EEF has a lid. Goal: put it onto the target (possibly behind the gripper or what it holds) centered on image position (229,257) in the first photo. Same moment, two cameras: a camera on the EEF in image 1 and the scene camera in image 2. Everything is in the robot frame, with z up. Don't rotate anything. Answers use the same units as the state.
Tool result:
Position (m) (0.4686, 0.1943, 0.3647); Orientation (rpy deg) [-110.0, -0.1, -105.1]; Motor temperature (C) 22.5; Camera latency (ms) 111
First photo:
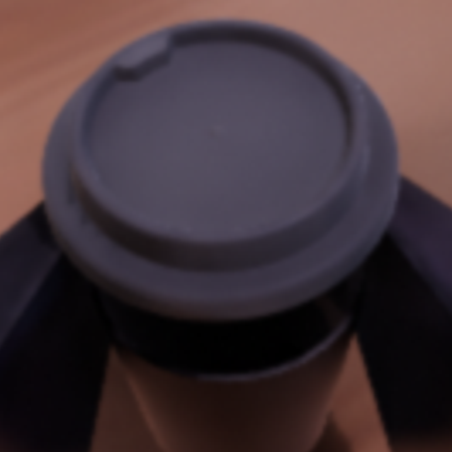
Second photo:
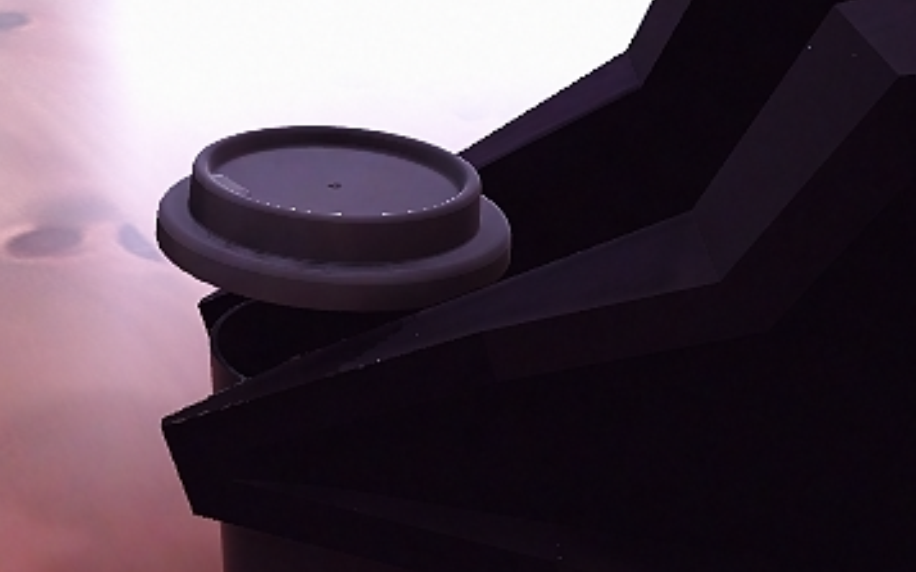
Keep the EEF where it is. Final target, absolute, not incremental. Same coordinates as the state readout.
(0.4686, 0.1943, 0.3647)
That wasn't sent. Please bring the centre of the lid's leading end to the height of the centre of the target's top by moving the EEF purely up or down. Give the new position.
(0.4686, 0.1943, 0.3531)
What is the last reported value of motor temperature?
22.5 C
